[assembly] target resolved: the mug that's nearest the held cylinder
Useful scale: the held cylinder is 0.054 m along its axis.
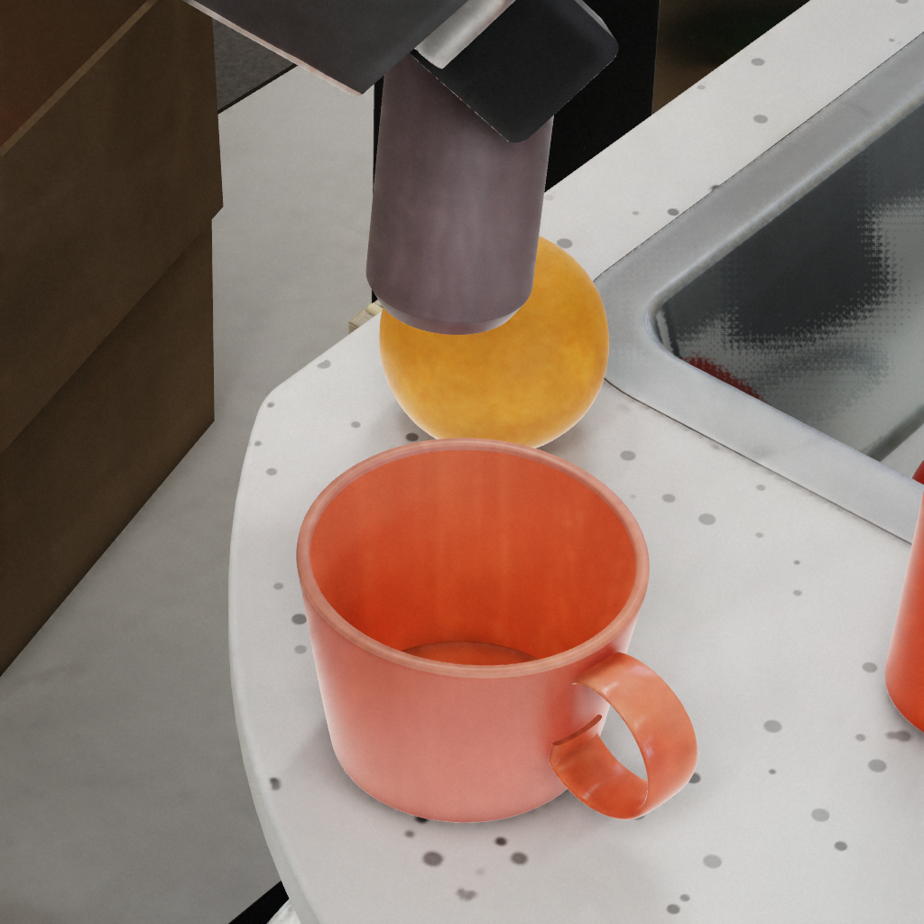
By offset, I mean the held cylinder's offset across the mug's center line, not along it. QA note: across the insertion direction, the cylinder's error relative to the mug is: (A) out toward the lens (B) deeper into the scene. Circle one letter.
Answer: B
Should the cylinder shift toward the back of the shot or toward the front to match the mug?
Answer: Toward the front
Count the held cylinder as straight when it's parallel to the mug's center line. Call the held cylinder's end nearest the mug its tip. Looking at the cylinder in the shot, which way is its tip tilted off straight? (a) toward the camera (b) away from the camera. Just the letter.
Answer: a
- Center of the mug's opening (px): [474, 553]
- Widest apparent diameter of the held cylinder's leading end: 150 px
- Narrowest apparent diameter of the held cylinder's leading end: 78 px
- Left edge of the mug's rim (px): [309, 545]
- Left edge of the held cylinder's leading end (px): [372, 290]
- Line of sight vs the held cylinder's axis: 58.5°
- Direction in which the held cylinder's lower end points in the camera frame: [-0.10, 0.82, 0.56]
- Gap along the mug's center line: 28.2 mm
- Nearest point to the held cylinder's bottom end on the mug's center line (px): [480, 420]
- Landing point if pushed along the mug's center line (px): [441, 429]
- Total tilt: 7.1°
